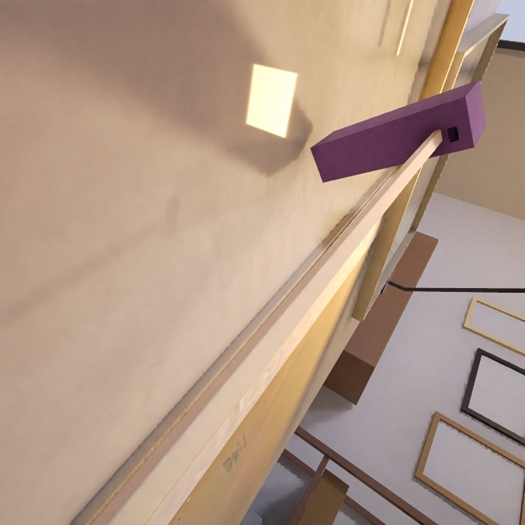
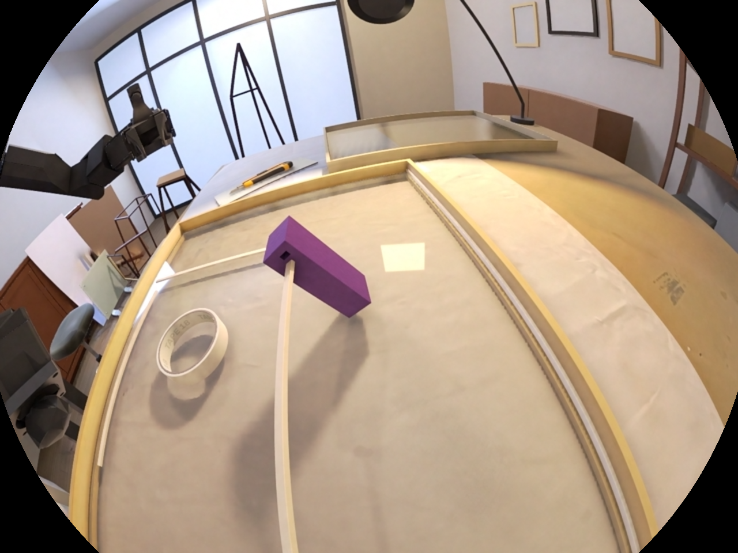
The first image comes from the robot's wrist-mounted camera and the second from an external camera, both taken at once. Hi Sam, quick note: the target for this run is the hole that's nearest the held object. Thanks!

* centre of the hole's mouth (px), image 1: (453, 134)
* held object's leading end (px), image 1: (438, 136)
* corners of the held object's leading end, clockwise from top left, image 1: (433, 131), (440, 129), (442, 140), (435, 142)
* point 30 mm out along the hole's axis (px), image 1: (437, 156)
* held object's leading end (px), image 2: (290, 263)
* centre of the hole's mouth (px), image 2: (285, 255)
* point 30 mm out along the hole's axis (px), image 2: (281, 286)
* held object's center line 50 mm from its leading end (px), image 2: (285, 320)
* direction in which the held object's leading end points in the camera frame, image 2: [-0.16, -0.66, 0.74]
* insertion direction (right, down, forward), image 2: [-0.17, -0.65, 0.74]
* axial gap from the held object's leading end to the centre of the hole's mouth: 1 mm
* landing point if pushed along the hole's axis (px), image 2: (290, 261)
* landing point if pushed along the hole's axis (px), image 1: (438, 135)

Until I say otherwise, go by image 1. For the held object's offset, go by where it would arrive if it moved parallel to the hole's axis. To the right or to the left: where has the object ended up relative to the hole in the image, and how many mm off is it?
To the left, 6 mm

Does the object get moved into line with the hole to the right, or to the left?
right

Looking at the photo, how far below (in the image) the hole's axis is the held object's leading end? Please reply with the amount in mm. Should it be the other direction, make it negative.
2

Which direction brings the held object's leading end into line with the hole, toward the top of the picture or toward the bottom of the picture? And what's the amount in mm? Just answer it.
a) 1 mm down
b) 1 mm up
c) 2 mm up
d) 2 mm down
c

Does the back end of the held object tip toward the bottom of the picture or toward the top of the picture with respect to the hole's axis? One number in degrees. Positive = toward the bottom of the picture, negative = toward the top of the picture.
-1
